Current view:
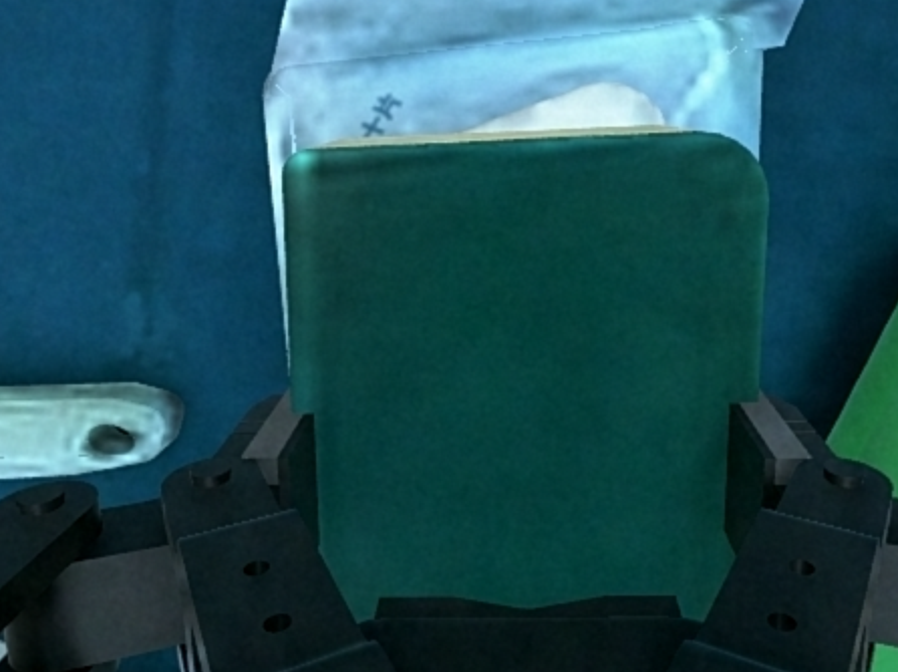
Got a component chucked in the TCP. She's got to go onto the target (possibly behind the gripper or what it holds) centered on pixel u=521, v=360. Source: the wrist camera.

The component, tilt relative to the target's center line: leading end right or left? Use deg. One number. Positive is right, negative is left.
-7

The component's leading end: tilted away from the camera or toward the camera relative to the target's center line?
away
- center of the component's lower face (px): (516, 391)
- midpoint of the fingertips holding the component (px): (525, 418)
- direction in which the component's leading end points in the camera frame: [-0.07, -0.17, 0.98]
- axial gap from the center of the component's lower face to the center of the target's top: 18 mm
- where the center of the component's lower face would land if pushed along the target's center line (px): (522, 361)
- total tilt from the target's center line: 7 degrees
